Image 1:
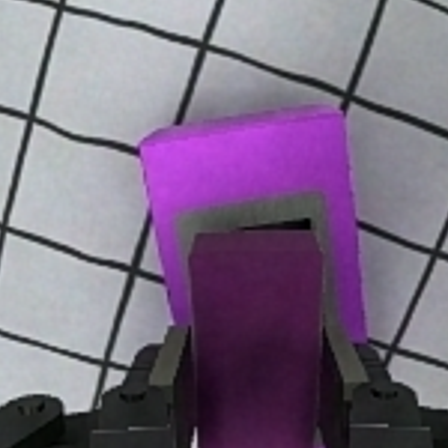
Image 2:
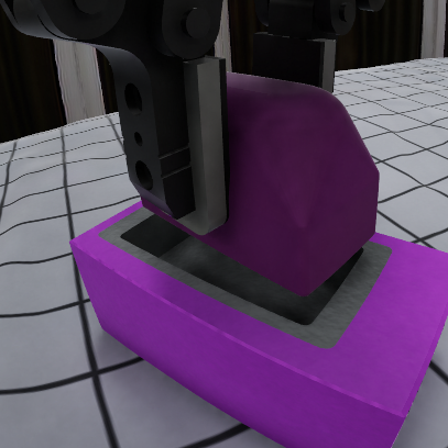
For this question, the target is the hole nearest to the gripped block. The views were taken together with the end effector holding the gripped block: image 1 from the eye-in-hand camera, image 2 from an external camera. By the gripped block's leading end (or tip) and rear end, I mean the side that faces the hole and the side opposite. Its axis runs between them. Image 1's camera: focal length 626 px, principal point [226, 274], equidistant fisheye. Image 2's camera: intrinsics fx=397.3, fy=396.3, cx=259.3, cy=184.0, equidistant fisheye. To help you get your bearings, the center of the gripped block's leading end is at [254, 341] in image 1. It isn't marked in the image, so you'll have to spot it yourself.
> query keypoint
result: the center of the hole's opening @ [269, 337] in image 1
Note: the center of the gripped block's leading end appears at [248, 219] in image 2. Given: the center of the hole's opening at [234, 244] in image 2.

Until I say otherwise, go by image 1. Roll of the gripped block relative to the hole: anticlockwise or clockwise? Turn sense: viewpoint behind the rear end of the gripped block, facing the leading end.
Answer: clockwise
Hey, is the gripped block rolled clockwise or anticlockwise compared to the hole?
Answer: clockwise
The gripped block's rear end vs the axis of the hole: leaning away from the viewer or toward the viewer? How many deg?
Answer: away, 1°
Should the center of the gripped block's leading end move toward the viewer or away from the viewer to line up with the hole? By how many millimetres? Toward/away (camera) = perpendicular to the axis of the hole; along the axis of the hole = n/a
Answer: away, 2.2 mm
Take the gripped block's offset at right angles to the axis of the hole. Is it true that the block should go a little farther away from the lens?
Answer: Yes
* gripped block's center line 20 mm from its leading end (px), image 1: [255, 378]
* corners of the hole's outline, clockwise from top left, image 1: [190, 235], [314, 216], [337, 426], [228, 440]
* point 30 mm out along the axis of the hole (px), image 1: [273, 390]
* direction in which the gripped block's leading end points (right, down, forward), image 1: [0.03, -0.34, 0.94]
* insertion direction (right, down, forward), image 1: [0.02, -0.32, 0.95]
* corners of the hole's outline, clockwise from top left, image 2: [117, 236], [191, 191], [367, 248], [308, 327]
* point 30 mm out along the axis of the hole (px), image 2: [225, 142]
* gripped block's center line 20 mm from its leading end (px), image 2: [243, 150]
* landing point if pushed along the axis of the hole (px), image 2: [250, 240]
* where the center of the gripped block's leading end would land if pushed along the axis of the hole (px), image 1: [254, 331]
